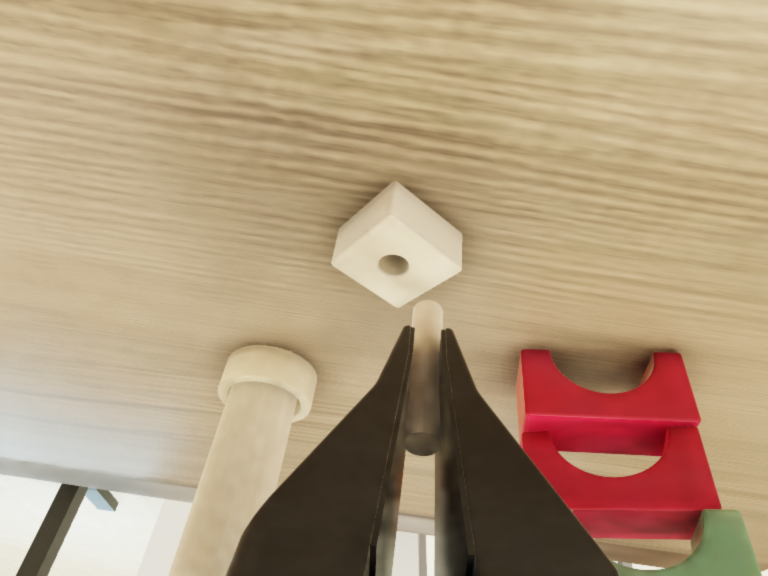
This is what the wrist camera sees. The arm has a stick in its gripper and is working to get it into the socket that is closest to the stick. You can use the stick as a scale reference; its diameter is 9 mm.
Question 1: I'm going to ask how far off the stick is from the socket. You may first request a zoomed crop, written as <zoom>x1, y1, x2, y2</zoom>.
<zoom>330, 220, 530, 420</zoom>
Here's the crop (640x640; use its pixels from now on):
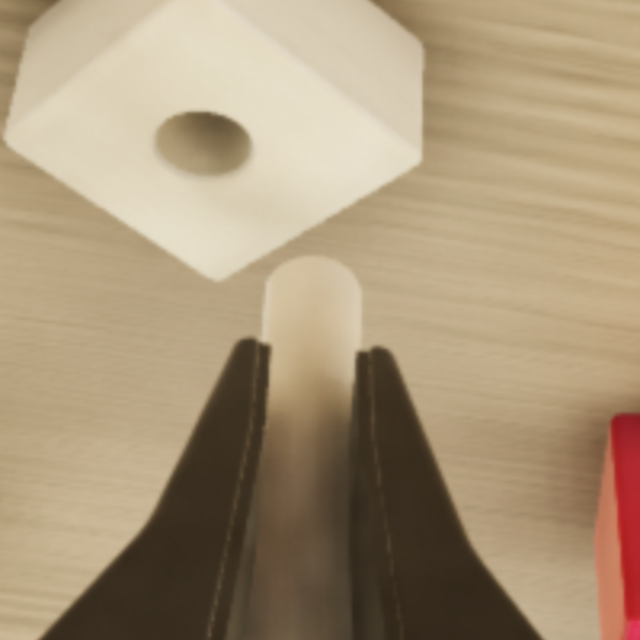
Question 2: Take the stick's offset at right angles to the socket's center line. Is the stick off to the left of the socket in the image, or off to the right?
It's off to the right.
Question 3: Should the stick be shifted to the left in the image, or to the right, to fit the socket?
It should be shifted to the left.
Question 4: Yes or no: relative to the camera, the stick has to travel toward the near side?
Yes
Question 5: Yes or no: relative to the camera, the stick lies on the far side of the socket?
Yes
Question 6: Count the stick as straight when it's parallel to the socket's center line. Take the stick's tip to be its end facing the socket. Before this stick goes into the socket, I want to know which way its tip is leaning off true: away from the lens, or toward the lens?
Away from the lens
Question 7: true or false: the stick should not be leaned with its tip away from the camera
true
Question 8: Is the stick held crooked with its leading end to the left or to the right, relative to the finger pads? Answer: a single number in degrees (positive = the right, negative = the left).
0
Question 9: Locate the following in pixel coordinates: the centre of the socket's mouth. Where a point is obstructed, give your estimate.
(203, 149)
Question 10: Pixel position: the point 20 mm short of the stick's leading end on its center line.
(306, 440)
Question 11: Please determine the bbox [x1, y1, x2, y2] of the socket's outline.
[153, 115, 251, 183]
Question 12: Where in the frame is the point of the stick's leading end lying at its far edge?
(308, 326)
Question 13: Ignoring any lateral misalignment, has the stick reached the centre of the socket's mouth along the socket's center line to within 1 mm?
No
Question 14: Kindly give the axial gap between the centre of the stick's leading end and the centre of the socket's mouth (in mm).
10.0 mm
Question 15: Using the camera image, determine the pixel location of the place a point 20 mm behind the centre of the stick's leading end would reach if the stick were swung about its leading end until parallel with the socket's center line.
(301, 468)
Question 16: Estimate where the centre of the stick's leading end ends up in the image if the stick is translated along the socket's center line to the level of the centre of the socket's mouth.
(318, 211)
